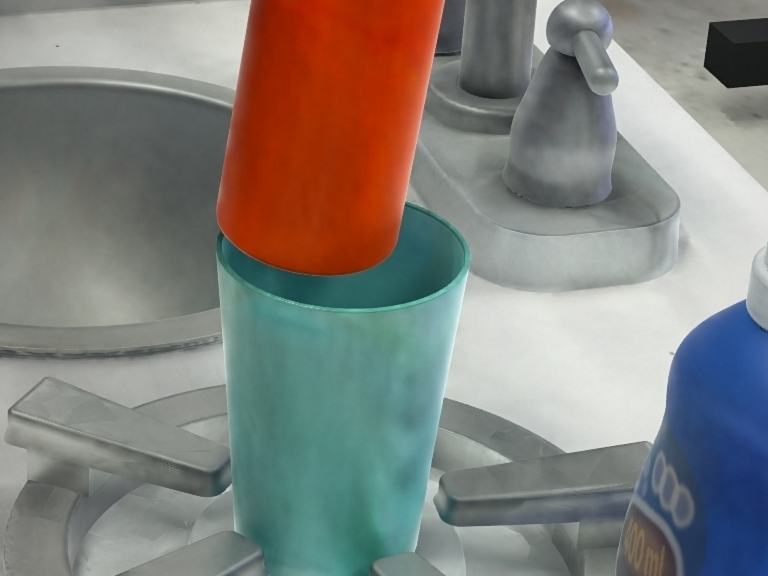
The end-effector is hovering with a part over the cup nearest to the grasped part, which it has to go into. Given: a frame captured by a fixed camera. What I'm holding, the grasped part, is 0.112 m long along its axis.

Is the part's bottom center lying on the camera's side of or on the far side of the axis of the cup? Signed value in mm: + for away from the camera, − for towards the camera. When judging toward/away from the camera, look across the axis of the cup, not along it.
2.1
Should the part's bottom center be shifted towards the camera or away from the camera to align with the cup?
towards
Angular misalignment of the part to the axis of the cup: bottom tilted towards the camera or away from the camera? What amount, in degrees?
away, 3.8°
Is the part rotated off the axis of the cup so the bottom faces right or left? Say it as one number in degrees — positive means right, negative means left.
-6.2
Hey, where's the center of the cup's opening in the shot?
[343, 248]
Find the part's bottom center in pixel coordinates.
[306, 228]
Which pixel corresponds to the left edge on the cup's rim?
[221, 241]
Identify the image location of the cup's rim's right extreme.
[465, 255]
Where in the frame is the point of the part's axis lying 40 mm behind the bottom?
[340, 43]
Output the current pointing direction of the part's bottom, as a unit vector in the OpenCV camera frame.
[-0.17, 0.83, 0.53]
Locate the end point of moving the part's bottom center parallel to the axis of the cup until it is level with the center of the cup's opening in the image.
[305, 241]
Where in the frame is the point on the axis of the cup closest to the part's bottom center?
[344, 235]
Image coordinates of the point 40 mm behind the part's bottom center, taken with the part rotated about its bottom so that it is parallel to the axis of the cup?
[316, 34]
